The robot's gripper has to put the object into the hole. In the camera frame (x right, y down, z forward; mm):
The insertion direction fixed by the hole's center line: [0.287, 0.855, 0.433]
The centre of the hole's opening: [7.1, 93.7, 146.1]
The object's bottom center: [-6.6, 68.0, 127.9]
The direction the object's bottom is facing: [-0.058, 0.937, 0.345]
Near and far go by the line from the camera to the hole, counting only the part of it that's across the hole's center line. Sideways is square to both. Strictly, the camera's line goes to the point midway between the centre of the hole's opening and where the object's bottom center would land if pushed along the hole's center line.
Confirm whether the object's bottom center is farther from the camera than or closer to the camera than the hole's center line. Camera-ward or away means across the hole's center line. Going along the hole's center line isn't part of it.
closer

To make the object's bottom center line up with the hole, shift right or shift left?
right

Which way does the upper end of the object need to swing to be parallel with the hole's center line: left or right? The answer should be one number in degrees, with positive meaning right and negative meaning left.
-20.9
